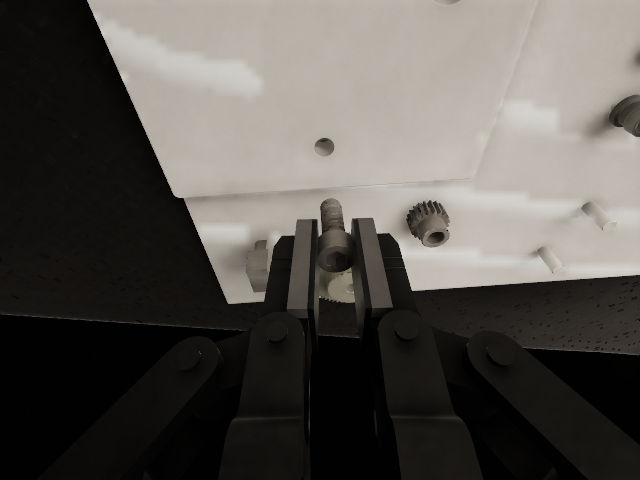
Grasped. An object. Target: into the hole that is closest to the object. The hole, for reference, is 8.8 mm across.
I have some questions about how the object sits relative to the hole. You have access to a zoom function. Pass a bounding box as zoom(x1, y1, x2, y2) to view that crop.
zoom(210, 90, 400, 280)
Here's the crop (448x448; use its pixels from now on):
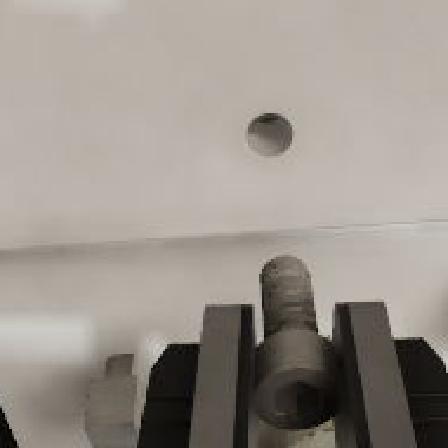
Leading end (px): [284, 275]
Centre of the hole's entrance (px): [269, 136]
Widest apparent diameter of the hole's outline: 47 px
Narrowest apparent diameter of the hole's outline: 43 px
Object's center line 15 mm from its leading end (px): [291, 336]
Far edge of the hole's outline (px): [272, 157]
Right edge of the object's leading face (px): [309, 272]
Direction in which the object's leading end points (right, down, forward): [-0.04, -0.69, 0.73]
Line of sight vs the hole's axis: 28 deg
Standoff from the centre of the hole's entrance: 34.5 mm
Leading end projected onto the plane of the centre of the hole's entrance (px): [270, 166]
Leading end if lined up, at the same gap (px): [284, 242]
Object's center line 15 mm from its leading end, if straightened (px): [293, 338]
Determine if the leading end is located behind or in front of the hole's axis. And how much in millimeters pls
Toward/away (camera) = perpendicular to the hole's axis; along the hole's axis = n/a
6.6 mm behind
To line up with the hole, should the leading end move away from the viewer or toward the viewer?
Toward
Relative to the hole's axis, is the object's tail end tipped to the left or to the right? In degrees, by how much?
1 deg left
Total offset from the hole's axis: 6.6 mm
